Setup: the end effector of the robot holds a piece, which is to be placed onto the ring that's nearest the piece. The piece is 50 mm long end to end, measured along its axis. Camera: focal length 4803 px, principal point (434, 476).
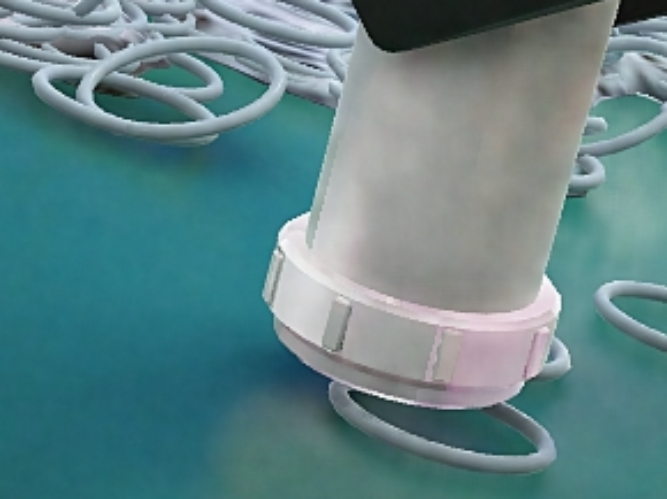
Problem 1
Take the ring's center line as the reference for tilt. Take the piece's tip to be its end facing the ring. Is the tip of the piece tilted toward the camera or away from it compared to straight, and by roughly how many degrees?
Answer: Away from the camera, 4°
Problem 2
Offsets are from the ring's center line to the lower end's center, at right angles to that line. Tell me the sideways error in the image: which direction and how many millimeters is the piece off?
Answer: Left, 6.4 mm
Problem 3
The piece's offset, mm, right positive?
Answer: -6.4 mm
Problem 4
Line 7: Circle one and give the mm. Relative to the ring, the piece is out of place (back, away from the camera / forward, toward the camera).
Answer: Back, away from the camera, 5.3 mm
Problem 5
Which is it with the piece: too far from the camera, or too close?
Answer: Too far from the camera, 5.3 mm.
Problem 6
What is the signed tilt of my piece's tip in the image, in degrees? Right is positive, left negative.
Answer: 2°
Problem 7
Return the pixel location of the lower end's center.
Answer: (397, 356)
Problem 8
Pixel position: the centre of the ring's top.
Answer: (444, 413)
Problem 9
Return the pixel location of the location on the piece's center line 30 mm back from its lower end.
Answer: (468, 87)
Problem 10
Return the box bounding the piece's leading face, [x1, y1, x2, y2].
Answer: [272, 302, 521, 412]
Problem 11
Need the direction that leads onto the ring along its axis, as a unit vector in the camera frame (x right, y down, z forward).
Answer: [-0.29, 0.91, 0.30]
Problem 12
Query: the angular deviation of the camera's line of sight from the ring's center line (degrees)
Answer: 73°
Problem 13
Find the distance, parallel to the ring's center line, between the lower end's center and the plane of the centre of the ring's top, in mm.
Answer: 2.8 mm
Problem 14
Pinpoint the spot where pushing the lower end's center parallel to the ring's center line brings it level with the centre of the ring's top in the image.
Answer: (389, 381)
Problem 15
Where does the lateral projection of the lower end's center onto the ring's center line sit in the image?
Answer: (452, 388)
